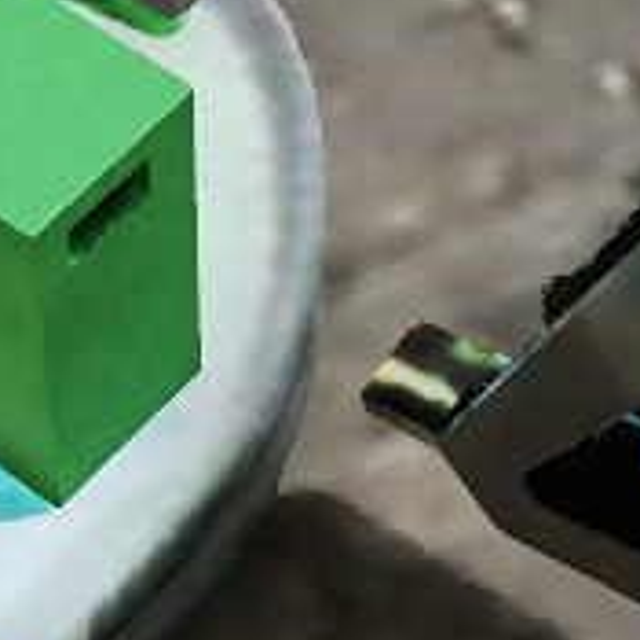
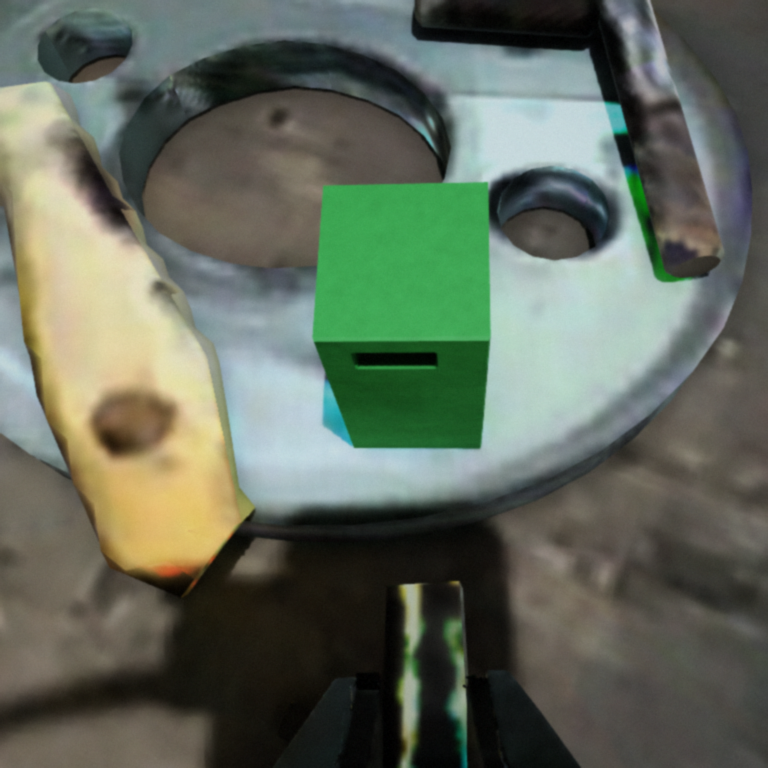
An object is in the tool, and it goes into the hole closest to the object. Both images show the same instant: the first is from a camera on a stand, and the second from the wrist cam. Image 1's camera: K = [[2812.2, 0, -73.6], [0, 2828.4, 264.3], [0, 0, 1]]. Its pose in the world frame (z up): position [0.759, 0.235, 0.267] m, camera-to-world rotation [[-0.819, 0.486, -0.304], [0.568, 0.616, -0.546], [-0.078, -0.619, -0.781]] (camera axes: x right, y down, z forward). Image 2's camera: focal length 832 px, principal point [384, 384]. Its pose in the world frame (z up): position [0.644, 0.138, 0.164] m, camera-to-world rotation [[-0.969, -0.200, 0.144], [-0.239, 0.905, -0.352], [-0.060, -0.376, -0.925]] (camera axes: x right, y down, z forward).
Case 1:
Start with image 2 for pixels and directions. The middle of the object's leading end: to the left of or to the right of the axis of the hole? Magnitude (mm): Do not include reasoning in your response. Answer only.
Right, 5 mm
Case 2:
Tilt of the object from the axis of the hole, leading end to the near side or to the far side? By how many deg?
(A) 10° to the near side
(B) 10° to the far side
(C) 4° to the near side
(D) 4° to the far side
B
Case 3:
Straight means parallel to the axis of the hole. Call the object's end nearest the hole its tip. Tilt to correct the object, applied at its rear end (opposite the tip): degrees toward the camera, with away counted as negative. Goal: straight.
-10°
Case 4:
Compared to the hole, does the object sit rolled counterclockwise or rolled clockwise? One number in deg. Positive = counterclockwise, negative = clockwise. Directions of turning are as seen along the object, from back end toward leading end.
8
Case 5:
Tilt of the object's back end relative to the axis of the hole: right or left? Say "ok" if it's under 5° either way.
ok
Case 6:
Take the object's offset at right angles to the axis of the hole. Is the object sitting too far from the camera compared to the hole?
Yes
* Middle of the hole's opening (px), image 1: [109, 212]
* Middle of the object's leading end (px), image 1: [391, 365]
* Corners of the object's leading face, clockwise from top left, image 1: [417, 316], [424, 339], [366, 414], [358, 391]
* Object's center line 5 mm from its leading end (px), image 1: [436, 386]
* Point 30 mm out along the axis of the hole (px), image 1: [357, 375]
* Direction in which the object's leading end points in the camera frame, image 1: [-0.72, -0.37, 0.58]
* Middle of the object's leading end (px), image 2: [425, 586]
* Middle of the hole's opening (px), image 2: [395, 361]
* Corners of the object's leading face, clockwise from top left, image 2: [385, 584], [459, 580], [463, 589], [392, 593]
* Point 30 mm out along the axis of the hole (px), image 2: [388, 578]
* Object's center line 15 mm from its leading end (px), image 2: [426, 709]
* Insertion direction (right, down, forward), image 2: [0.03, -0.93, 0.37]
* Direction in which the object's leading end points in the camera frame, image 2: [0.01, -0.85, 0.53]
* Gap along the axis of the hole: 31 mm
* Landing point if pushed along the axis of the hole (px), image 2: [428, 368]
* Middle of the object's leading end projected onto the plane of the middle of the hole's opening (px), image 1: [141, 202]
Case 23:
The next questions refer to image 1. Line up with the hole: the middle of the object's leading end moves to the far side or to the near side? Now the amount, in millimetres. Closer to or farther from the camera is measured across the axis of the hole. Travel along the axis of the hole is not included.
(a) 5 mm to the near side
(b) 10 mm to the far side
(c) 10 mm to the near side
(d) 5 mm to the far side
a
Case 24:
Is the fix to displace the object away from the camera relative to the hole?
No
